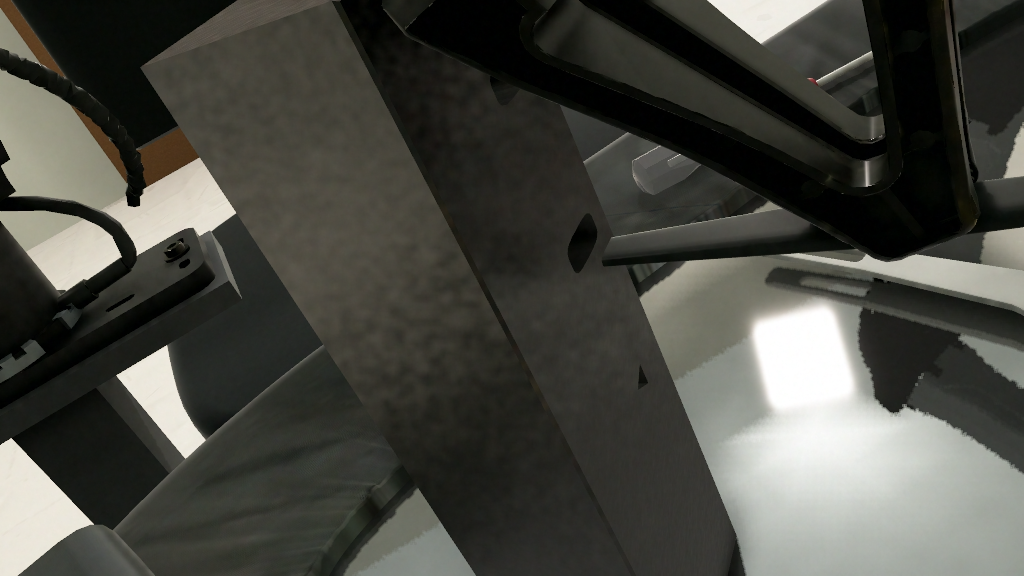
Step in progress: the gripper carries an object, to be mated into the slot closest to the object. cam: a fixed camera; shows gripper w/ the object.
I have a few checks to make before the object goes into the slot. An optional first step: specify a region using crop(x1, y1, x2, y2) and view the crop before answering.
crop(450, 80, 820, 450)
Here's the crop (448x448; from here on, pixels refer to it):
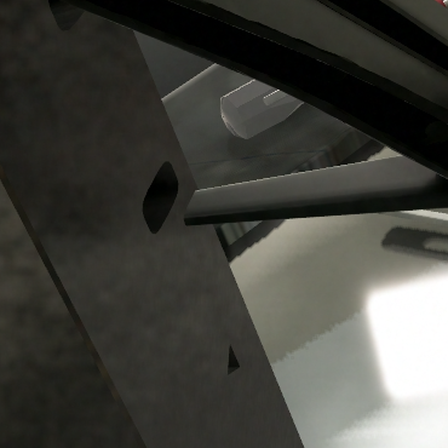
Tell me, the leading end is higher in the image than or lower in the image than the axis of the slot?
lower
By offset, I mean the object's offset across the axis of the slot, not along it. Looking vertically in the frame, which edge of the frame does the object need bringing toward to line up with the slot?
The top edge
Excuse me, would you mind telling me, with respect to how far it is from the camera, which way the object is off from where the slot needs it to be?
Too near the camera
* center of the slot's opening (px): [161, 196]
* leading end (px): [191, 208]
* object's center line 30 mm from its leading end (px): [407, 181]
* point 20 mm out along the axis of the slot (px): [290, 180]
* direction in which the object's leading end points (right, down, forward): [-0.86, 0.09, 0.51]
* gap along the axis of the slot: 6 mm
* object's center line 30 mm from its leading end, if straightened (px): [406, 181]
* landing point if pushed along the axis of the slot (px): [151, 212]
